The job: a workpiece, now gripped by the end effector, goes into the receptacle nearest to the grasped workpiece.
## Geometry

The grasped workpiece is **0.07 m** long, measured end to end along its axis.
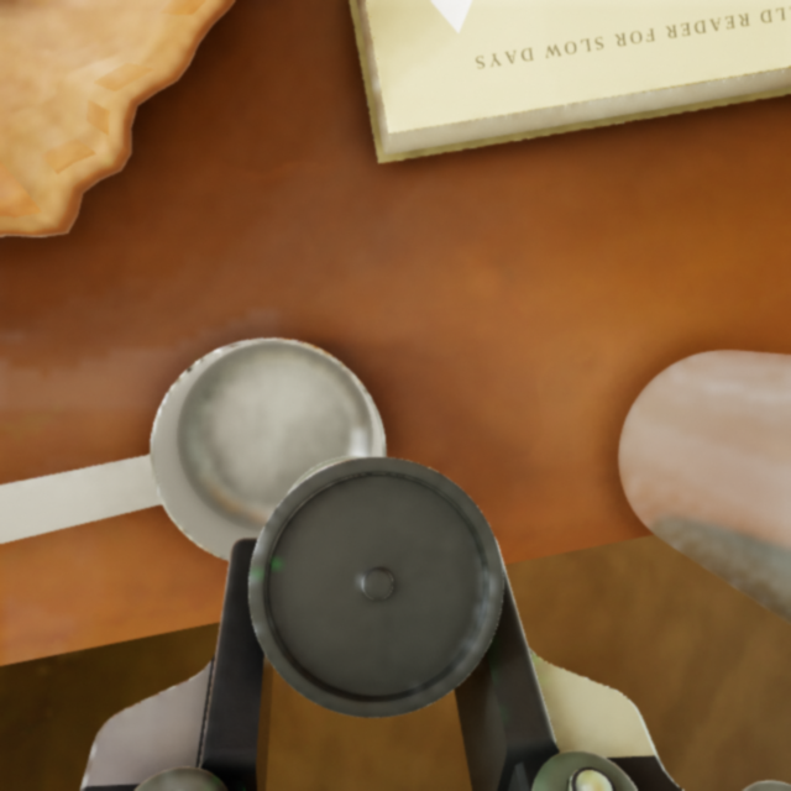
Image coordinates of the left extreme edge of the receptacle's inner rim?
(152, 457)

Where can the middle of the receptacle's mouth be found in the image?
(269, 455)

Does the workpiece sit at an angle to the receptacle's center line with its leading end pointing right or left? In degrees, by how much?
0 deg

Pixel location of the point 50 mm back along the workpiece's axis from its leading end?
(367, 563)

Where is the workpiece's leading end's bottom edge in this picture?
(354, 608)

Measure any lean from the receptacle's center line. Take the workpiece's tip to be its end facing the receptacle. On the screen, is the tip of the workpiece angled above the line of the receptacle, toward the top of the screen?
No

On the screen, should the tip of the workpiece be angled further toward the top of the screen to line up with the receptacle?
Yes

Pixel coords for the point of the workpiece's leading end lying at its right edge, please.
(427, 529)

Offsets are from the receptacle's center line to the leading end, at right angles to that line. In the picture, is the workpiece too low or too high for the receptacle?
It's too low in the picture.

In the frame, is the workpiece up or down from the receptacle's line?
It's down from the line in the frame.

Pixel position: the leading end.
(352, 531)

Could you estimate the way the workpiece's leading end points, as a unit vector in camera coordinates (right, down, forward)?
[-0.10, 0.09, 0.99]

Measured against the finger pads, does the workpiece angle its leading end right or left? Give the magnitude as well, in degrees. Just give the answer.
Right, 1 deg

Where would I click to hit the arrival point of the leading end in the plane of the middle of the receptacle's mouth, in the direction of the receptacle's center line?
(350, 515)

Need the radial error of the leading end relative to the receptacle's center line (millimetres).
24.0 mm
